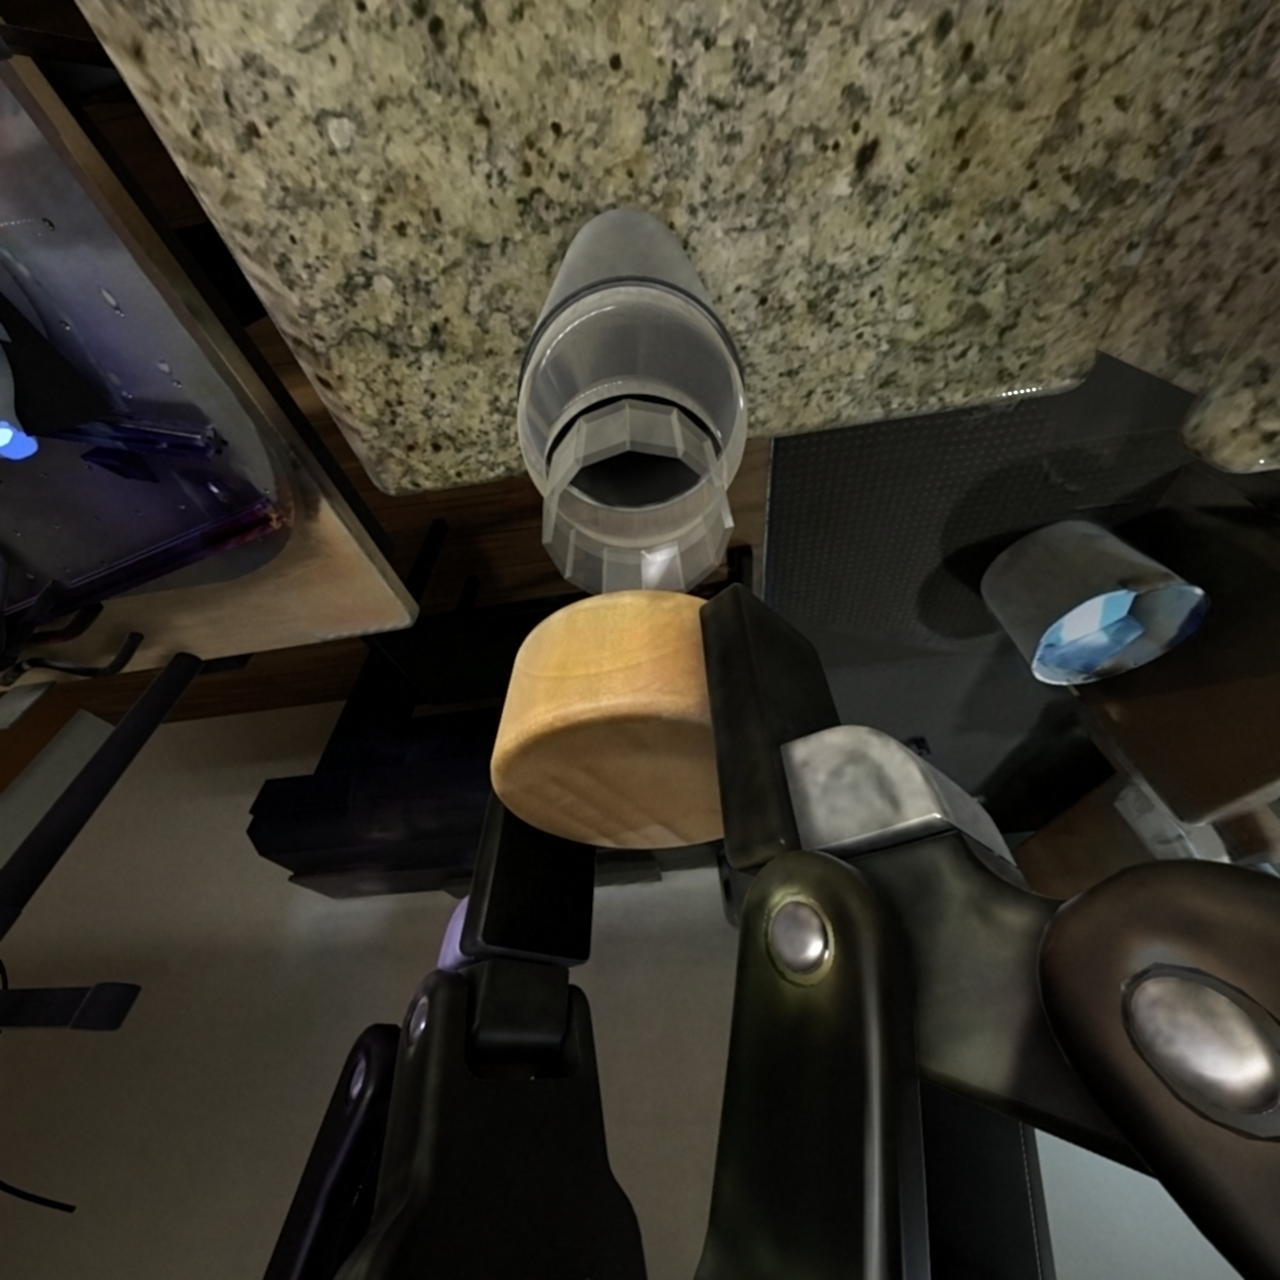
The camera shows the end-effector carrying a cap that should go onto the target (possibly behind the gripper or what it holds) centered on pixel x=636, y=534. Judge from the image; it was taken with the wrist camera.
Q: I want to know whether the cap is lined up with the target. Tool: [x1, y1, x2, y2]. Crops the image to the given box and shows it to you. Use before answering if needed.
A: [370, 240, 1020, 890]
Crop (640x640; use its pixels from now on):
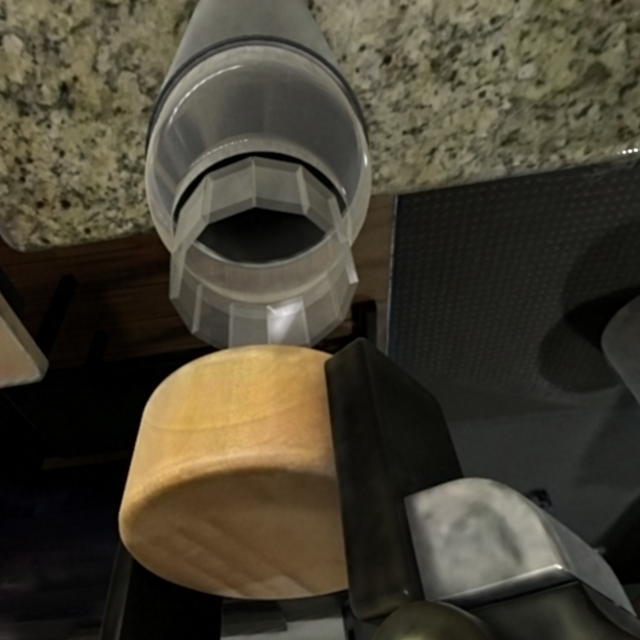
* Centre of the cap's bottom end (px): x=268, y=437
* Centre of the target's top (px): x=262, y=290
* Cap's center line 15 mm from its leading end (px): x=269, y=504
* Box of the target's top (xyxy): [169, 198, 356, 358]
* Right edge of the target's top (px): x=356, y=286
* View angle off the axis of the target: 35°
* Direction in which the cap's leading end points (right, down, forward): [0.00, -0.72, 0.69]
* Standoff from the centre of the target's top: 33.1 mm
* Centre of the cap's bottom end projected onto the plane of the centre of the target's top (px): x=264, y=330
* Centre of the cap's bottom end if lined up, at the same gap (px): x=267, y=397
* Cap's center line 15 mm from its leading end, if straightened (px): x=271, y=505

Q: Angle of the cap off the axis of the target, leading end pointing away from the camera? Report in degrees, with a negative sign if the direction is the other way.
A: +1

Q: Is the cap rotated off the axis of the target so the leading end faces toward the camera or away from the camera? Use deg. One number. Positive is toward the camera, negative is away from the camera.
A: -1

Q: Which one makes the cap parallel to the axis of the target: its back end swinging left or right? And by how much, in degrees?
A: 1° right

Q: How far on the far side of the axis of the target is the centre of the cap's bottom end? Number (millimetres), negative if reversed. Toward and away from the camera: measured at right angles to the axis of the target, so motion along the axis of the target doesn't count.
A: +12.0
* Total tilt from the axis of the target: 2°
